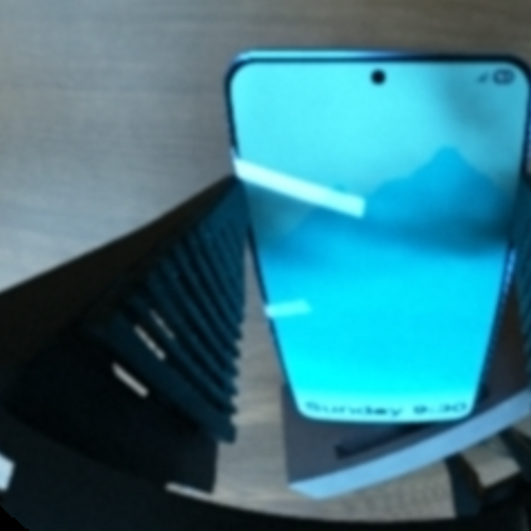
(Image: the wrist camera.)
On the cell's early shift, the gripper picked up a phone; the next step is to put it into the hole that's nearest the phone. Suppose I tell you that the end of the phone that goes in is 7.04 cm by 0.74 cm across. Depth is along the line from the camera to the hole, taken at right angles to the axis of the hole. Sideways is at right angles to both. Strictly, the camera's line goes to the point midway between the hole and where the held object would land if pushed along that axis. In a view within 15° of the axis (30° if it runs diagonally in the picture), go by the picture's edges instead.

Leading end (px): (384, 415)
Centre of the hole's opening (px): (409, 424)
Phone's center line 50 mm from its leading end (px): (383, 348)
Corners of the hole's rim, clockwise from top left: (334, 442), (481, 378), (491, 395), (337, 460)
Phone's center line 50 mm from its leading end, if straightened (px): (317, 360)
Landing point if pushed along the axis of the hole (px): (399, 426)
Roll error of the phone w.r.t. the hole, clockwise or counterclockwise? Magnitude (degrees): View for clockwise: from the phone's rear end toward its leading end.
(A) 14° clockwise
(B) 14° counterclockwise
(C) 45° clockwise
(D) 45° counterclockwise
A
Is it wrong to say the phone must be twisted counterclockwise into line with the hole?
No
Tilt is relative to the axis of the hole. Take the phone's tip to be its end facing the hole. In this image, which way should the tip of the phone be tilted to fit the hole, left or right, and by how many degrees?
Right, 21 degrees
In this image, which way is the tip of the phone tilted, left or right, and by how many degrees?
Left, 21 degrees
